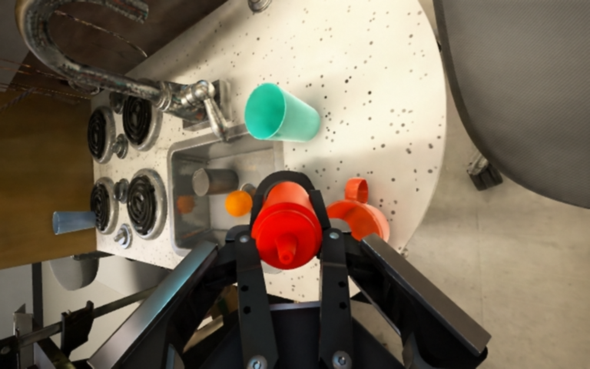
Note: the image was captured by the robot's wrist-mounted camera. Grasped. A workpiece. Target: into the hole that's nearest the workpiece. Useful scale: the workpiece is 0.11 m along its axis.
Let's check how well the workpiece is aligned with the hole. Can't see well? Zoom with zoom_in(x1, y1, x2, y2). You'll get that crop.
zoom_in(210, 160, 330, 280)
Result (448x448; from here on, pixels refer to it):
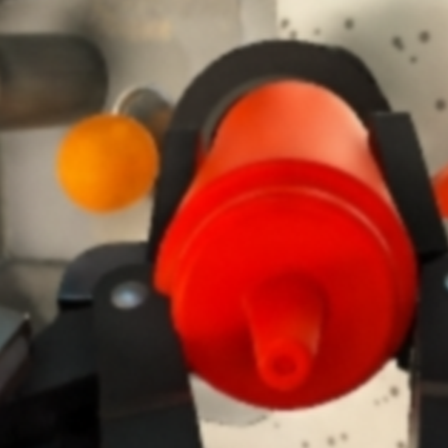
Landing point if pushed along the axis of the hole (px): [287, 149]
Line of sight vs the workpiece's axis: 13°
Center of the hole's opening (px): [283, 159]

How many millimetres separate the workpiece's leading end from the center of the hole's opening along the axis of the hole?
Unclear from nearly end-on: roughly 2 to 25 mm. A look from the side would help.

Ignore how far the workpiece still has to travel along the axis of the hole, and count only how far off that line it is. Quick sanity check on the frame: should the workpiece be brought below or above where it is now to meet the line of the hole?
Below

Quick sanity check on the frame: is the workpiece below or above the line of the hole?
Above
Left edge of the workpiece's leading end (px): [213, 157]

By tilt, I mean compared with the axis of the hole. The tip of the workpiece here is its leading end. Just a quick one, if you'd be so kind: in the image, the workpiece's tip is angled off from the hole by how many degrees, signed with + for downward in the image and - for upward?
-7°
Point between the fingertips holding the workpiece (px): [286, 171]
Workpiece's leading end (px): [291, 156]
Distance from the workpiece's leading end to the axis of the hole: 3 mm
